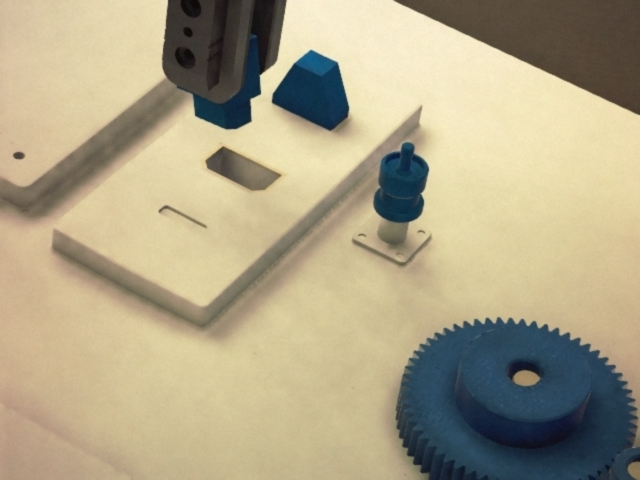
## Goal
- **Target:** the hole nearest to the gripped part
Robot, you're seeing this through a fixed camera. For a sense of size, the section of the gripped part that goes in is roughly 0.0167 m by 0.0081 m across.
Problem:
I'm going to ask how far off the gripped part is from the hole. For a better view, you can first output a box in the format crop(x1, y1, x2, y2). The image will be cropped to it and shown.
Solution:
crop(80, 40, 340, 300)
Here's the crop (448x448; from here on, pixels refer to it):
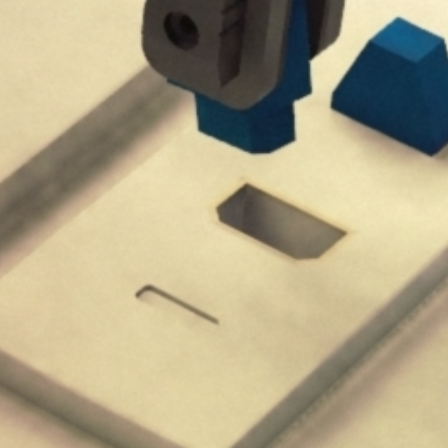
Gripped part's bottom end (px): (242, 134)
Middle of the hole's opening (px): (278, 223)
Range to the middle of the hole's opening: 64.5 cm
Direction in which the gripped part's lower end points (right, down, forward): [0.05, 0.86, 0.51]
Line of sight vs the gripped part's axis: 62°
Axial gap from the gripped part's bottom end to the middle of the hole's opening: 20.1 mm
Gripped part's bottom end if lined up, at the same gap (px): (290, 127)
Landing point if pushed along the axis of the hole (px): (231, 230)
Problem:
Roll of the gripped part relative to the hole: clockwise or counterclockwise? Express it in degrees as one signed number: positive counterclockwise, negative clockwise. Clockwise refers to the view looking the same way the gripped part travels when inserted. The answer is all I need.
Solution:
-13
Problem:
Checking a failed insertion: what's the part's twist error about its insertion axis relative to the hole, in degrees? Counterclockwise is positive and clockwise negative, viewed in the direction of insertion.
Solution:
-13°
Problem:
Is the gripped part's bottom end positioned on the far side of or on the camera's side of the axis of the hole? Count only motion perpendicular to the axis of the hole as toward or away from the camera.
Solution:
Camera's side
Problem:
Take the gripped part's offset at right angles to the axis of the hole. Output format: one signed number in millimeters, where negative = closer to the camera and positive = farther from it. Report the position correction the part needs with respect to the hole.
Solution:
3.3
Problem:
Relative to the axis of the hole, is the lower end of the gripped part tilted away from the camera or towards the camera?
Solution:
Towards
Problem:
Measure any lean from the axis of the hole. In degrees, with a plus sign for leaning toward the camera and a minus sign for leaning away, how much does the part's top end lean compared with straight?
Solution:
-10°
